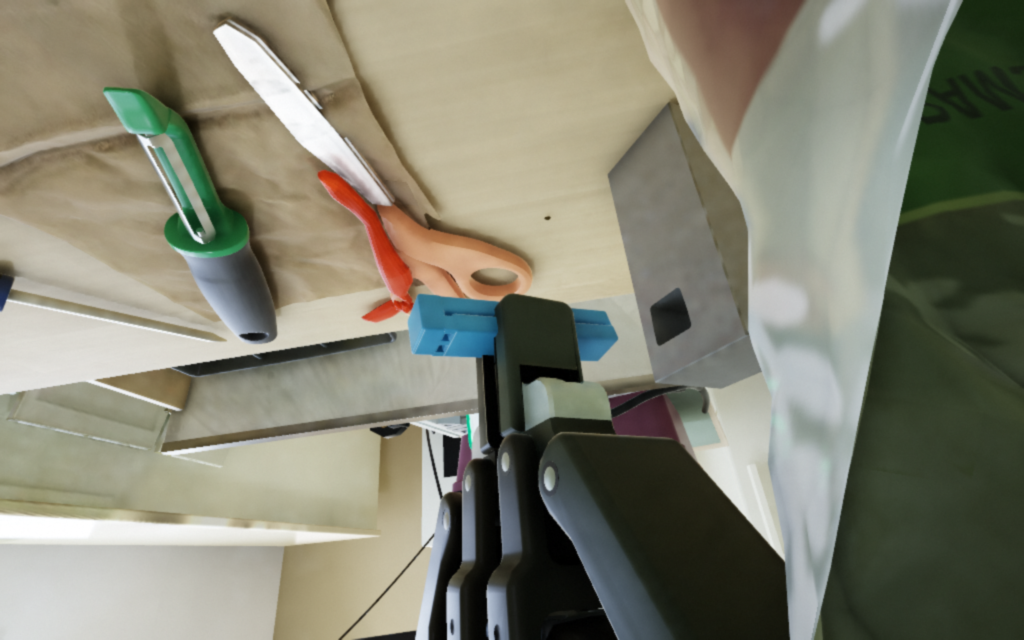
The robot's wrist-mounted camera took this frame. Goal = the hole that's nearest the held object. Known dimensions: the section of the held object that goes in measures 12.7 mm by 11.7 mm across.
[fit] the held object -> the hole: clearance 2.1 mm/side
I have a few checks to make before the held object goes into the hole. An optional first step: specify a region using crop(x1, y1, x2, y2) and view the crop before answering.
crop(430, 210, 760, 540)
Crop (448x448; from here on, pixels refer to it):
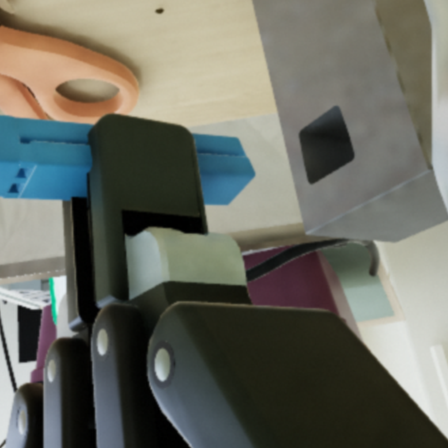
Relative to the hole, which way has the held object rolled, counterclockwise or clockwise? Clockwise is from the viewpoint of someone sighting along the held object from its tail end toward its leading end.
counterclockwise
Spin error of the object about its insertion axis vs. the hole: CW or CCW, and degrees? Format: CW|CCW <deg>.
CCW 12
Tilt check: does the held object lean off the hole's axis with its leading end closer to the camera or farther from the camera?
farther
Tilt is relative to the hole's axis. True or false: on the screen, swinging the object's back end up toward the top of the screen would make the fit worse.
False
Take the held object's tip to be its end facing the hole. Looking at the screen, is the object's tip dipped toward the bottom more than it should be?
No
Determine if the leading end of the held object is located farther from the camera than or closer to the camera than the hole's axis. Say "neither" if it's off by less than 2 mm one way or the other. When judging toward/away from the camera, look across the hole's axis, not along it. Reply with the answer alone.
closer
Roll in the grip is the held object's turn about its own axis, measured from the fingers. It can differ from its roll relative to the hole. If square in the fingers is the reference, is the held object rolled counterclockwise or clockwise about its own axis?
counterclockwise
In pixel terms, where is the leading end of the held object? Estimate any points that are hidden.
[236, 171]
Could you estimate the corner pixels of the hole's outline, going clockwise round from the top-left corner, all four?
[296, 133], [339, 102], [355, 158], [309, 186]
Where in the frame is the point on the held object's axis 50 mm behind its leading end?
[29, 160]
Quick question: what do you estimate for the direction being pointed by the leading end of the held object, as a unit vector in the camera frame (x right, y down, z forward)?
[0.89, 0.06, 0.45]
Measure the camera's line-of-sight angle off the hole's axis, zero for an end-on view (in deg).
48 degrees
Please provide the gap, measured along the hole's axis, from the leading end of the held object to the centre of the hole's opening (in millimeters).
30.9 mm
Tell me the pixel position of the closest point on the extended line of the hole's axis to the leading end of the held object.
[224, 128]
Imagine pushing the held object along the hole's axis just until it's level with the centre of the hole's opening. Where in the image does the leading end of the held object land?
[339, 185]
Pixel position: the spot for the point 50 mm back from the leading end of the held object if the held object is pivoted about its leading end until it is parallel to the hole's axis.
[26, 143]
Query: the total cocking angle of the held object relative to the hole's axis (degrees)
5 degrees
